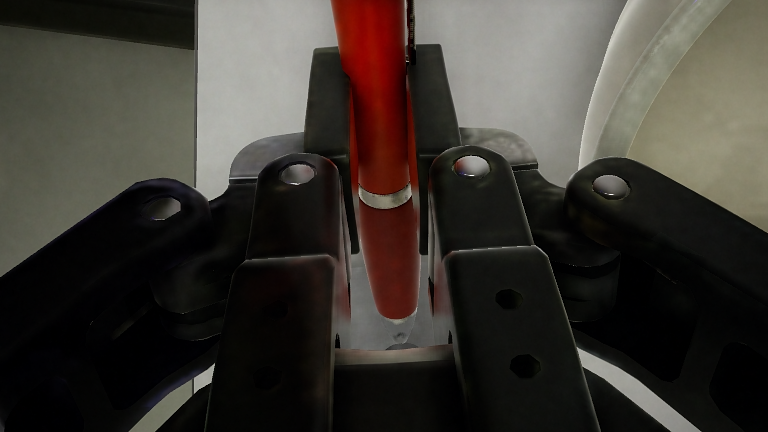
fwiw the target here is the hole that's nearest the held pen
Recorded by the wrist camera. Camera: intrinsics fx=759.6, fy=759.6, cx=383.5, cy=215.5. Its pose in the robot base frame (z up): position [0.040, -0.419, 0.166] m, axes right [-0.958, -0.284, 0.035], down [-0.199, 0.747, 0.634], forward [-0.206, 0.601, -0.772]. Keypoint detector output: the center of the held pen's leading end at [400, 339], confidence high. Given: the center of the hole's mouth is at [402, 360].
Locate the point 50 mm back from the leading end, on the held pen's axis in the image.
[386, 195]
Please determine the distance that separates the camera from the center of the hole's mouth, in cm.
20.1 cm
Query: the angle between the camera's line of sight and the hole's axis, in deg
39.8 deg
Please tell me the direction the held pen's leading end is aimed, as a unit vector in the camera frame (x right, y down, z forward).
[0.07, 0.72, 0.69]
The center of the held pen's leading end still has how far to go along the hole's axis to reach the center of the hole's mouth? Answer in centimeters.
0.8 cm
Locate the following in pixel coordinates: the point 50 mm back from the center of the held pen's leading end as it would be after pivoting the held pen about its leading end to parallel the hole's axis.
[380, 184]
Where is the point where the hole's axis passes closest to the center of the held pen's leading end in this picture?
[400, 341]
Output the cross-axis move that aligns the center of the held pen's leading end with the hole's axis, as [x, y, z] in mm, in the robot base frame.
[0.0, 0.0, 0.4]
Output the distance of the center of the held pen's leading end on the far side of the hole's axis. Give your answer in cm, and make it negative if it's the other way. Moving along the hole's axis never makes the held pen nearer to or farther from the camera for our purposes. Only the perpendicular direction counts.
0.0
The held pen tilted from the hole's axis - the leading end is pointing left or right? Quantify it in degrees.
left, 1.0 deg
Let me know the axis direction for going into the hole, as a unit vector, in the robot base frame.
[-0.38, 0.93, 0.00]
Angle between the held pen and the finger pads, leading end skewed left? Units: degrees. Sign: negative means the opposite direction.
-2.1
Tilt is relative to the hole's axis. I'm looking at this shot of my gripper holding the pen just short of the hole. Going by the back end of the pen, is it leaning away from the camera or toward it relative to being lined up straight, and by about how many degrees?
Toward the camera, 4.6°
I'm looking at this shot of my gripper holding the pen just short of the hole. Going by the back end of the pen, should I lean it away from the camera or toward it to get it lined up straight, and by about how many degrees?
Away from the camera, 4.6°
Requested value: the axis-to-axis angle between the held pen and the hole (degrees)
4.7 deg
